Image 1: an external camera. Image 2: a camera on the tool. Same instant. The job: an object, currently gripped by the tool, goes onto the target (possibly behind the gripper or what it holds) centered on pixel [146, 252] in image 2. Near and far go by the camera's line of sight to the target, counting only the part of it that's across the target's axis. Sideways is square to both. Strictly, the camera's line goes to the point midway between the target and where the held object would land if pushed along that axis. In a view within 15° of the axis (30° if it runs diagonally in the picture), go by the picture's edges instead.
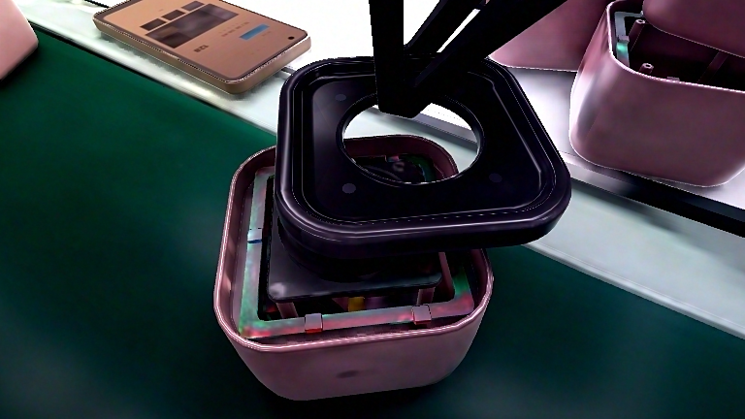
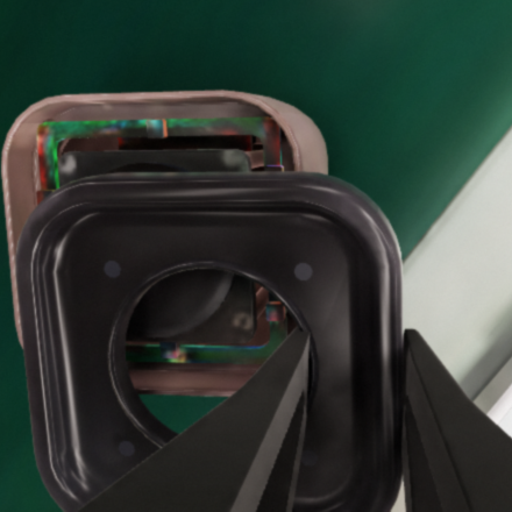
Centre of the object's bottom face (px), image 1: (409, 144)
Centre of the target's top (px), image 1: (349, 211)
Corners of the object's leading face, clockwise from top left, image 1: (284, 77), (496, 66), (589, 239), (273, 266)
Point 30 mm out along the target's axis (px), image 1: (342, 141)
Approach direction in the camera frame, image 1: [0.01, 0.63, 0.77]
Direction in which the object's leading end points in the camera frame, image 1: [-0.01, 0.62, 0.78]
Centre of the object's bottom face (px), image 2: (218, 354)
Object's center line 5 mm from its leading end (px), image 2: (210, 365)
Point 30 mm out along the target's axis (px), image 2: (63, 292)
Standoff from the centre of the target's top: 8 mm
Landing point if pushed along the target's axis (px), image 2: (230, 339)
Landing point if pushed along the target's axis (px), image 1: (408, 160)

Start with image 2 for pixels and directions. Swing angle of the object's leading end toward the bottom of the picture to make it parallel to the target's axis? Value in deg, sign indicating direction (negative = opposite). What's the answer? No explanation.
1

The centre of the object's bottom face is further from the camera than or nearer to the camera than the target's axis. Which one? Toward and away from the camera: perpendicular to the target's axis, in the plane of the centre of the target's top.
Nearer

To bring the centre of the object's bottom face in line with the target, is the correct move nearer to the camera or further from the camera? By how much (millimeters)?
Further, 3 mm

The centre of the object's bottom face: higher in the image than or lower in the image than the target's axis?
Lower

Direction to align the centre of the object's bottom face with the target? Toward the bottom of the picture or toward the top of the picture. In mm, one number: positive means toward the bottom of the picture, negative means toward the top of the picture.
-31

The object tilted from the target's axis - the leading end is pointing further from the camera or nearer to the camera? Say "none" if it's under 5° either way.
none

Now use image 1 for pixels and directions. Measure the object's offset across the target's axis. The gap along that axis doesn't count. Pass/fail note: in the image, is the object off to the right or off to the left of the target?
Off to the right

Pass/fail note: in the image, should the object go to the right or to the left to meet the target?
To the left
